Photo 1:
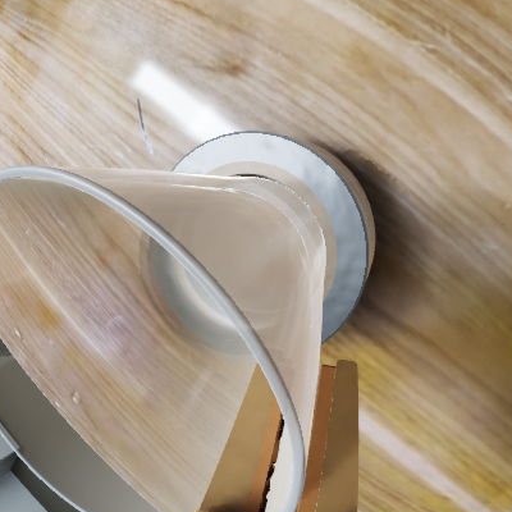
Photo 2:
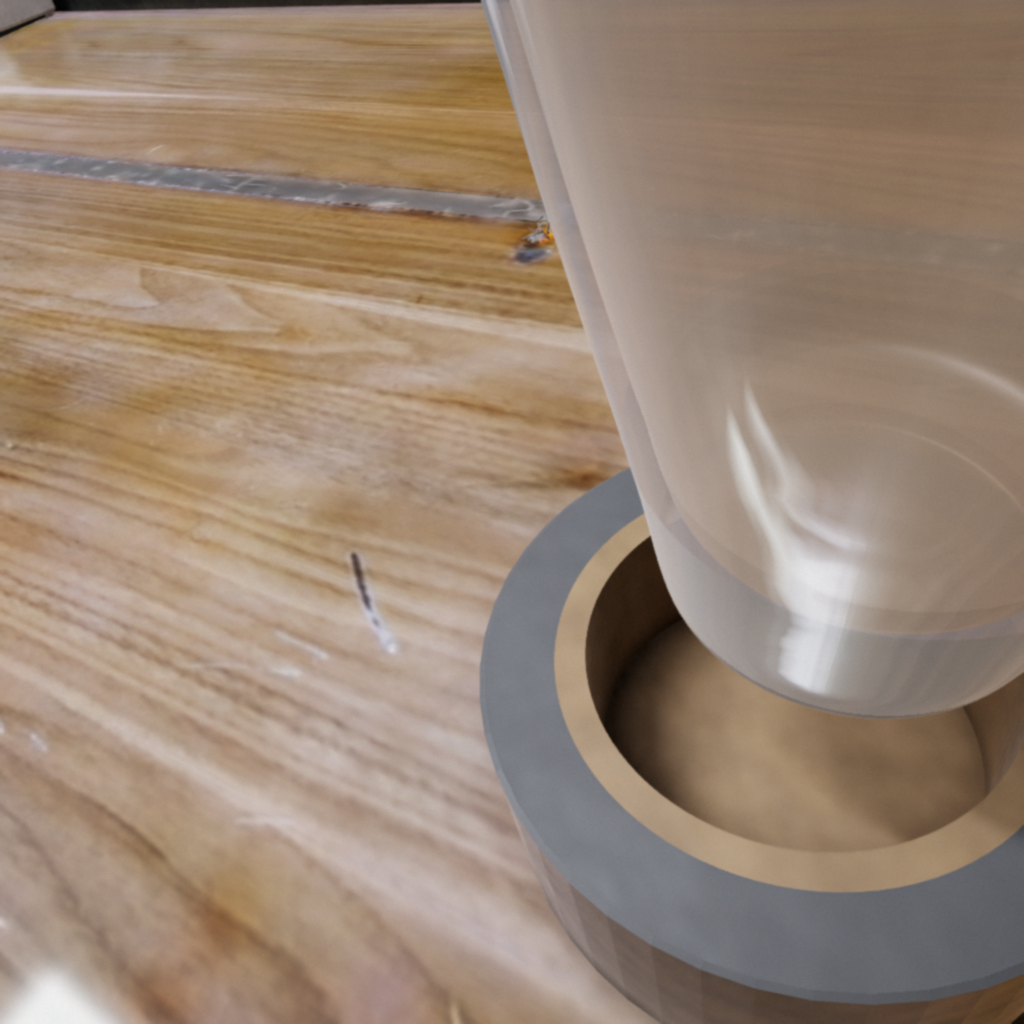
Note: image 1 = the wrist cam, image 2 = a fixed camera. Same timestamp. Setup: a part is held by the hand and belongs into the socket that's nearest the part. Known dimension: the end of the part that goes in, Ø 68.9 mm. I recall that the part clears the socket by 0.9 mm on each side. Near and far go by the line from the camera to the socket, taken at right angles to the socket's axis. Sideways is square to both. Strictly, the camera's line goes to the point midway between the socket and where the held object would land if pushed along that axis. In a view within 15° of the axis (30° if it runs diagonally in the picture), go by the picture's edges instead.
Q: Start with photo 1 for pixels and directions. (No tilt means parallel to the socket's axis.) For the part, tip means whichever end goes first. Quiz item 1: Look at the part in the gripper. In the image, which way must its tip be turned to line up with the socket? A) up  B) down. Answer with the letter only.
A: B
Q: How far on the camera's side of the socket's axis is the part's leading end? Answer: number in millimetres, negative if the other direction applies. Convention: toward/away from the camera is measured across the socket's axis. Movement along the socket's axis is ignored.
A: 10.7
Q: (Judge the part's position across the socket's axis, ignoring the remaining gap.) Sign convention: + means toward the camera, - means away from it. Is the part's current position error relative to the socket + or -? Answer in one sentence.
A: The error is +.
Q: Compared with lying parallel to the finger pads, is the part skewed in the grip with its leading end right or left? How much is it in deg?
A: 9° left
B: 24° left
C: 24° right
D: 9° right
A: D
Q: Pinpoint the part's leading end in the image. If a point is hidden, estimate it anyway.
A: x=254, y=249
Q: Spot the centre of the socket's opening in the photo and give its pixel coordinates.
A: x=247, y=252
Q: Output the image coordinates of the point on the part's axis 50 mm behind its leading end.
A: x=197, y=298
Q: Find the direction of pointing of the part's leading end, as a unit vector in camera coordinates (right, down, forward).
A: [0.38, -0.22, 0.90]
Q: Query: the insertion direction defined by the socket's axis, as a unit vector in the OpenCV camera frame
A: [0.40, -0.12, 0.91]
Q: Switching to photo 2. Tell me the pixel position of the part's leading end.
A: x=846, y=551
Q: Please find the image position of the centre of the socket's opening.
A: x=793, y=644
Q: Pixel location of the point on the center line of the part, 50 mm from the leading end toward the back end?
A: x=916, y=299
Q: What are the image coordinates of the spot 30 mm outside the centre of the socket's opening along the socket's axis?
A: x=806, y=524
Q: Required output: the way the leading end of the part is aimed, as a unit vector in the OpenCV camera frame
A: [0.14, 0.62, 0.77]
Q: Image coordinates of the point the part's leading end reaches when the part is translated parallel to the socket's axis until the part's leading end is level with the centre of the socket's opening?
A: x=837, y=610
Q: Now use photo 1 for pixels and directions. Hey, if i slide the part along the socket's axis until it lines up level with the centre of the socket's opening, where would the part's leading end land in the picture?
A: x=267, y=242
